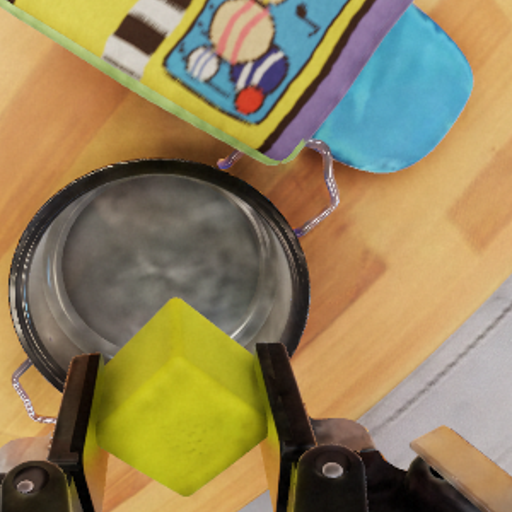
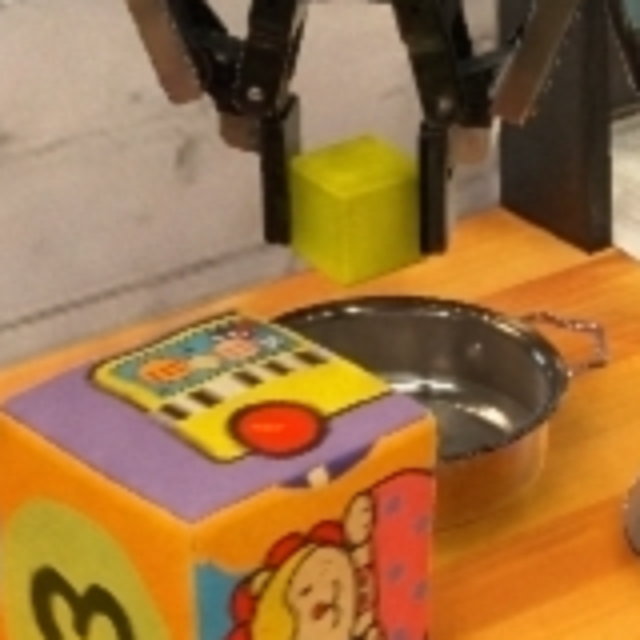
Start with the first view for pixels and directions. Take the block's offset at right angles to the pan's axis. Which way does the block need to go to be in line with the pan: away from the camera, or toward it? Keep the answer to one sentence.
It needs to go away from the camera.
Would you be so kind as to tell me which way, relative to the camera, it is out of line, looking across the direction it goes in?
Toward the camera
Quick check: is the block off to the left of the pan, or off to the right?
It's off to the right.
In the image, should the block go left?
Yes
